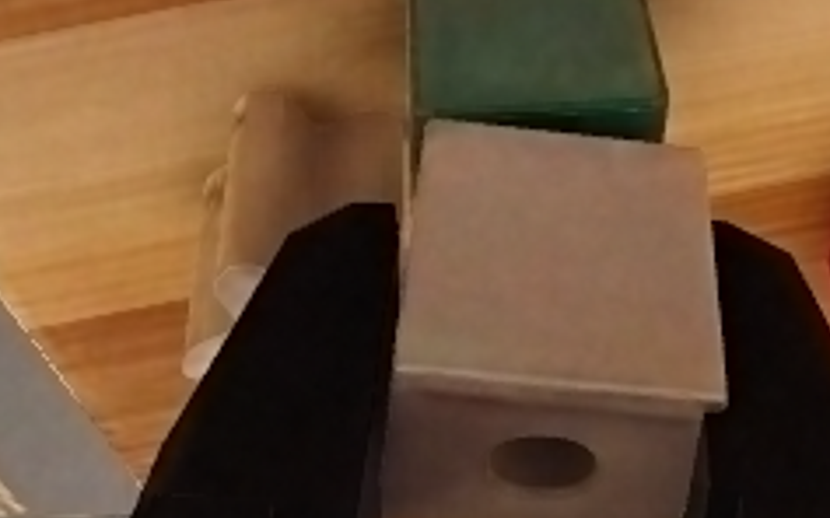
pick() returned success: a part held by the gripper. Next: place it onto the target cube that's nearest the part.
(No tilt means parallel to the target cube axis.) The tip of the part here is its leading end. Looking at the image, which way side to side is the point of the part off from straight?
Right

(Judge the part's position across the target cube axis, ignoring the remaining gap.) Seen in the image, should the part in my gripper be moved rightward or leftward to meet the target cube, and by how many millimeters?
Leftward, 1 mm

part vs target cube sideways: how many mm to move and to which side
1 mm, left

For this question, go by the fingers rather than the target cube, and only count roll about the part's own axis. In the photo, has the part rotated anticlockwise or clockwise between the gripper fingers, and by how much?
It has rotated 6° clockwise between the fingers.

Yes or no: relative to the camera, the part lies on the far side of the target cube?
No

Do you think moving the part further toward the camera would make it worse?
Yes

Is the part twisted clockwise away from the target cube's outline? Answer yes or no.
Yes
